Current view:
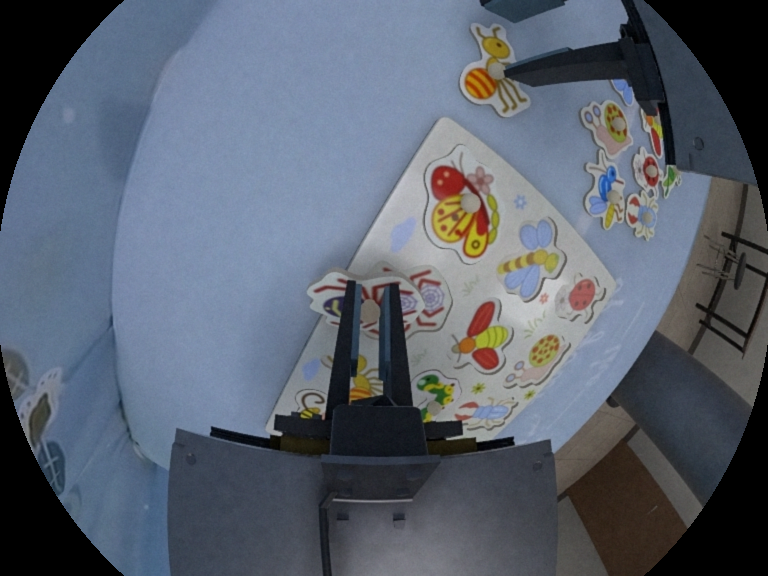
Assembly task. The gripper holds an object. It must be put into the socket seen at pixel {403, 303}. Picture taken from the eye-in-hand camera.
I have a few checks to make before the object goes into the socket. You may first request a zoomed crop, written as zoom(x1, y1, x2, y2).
zoom(240, 90, 580, 430)
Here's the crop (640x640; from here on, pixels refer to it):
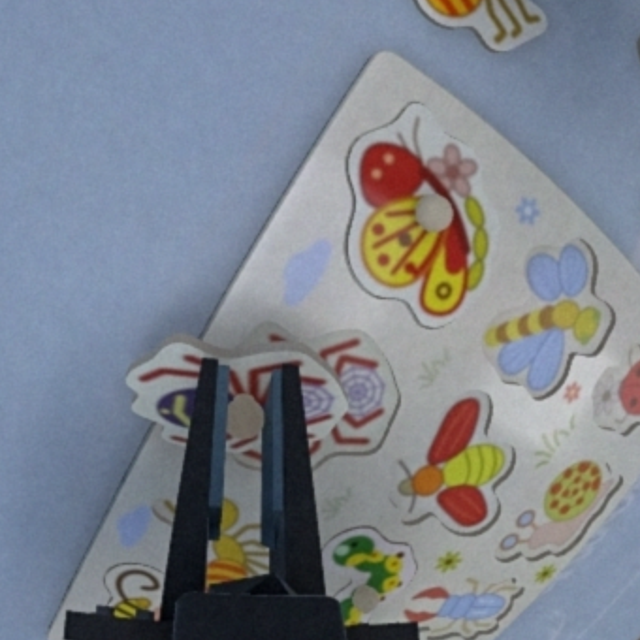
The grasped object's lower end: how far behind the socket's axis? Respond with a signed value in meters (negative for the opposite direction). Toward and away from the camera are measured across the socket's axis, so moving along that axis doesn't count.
-0.015
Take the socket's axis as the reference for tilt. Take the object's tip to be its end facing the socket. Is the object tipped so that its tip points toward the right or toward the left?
Its tip points toward the right.
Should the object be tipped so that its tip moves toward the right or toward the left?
Its tip should move toward the left.
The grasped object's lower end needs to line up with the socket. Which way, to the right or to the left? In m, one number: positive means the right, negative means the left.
0.022
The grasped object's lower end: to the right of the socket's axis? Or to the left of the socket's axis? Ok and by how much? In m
left, 0.022 m
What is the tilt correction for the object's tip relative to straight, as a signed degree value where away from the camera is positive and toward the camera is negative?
+31°
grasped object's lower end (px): (236, 397)
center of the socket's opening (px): (307, 402)
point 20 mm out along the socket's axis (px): (316, 428)
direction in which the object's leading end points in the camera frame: [0.00, -0.80, 0.60]
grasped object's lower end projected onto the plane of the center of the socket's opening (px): (236, 376)
